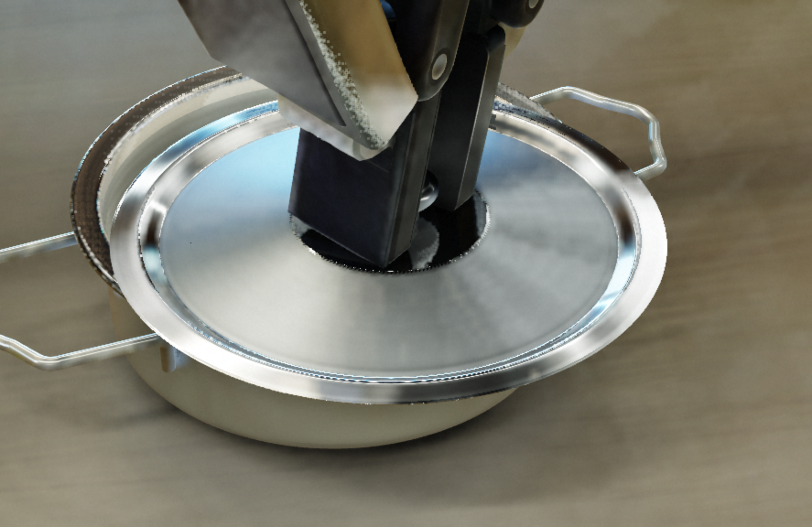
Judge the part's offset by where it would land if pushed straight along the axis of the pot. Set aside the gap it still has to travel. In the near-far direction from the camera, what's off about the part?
It's too near the camera.

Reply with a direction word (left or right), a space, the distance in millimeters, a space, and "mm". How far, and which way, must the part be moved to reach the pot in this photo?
left 9.7 mm

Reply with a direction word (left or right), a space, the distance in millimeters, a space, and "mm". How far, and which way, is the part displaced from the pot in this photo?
right 9.7 mm
